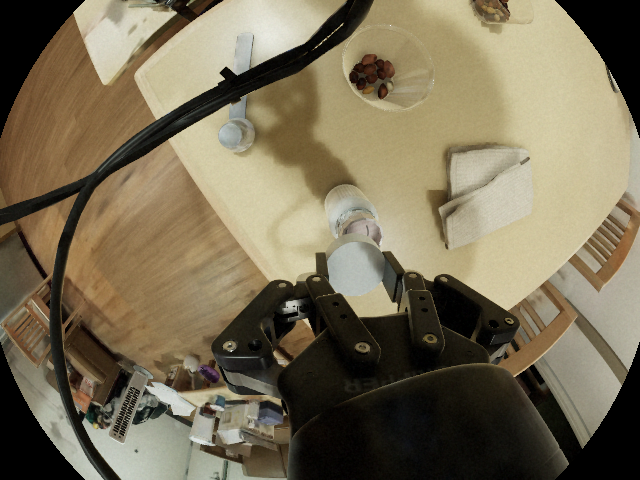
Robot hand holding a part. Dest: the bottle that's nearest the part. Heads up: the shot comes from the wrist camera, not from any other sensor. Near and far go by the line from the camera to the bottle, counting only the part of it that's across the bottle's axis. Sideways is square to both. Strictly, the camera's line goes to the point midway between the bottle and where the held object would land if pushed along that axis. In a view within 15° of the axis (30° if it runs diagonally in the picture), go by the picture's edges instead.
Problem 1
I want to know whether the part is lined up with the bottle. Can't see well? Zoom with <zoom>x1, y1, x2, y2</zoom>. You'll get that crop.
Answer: <zoom>260, 170, 400, 310</zoom>
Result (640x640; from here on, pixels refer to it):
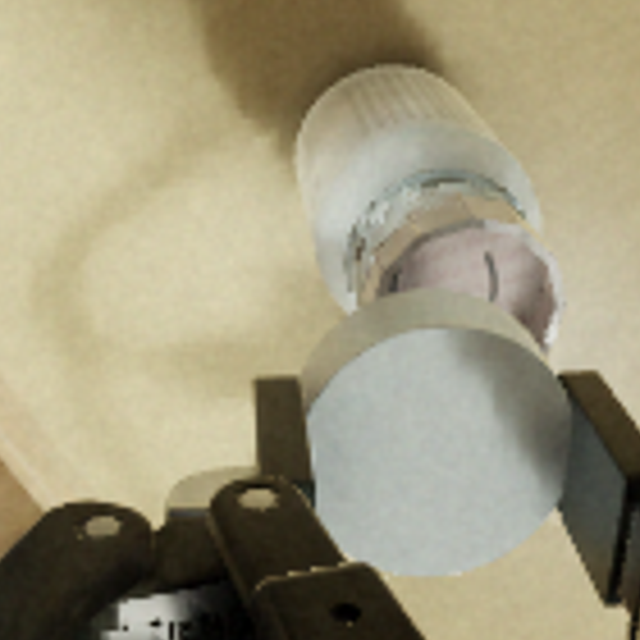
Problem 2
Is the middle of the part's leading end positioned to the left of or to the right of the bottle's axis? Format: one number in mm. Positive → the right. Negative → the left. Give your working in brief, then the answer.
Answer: Leading end at (423, 413), bottle at (470, 312)
Gap along the axis ≈ 26.0 mm
Pushed straight on, it lands at (398, 340)
Its miss has a component of 77.2 px to the left
Scale that way ≈ 5.3 px/mm
Offset = 77.2 / 5.3 = 14.6 mm
=> -14.6
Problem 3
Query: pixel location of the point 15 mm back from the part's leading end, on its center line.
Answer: (437, 454)
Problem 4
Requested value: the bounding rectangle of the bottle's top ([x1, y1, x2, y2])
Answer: [369, 217, 567, 399]
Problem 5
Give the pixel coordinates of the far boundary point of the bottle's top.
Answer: (501, 391)
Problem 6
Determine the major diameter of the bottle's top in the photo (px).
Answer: 203 px
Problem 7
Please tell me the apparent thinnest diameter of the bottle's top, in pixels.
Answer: 173 px
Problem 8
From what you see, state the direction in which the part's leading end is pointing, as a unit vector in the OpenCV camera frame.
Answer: [-0.02, -0.35, 0.94]
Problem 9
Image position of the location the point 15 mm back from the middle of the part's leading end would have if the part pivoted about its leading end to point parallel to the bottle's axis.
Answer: (440, 464)
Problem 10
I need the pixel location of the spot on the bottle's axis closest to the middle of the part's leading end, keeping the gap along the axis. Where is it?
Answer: (504, 382)
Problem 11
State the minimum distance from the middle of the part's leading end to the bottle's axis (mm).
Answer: 14.6 mm
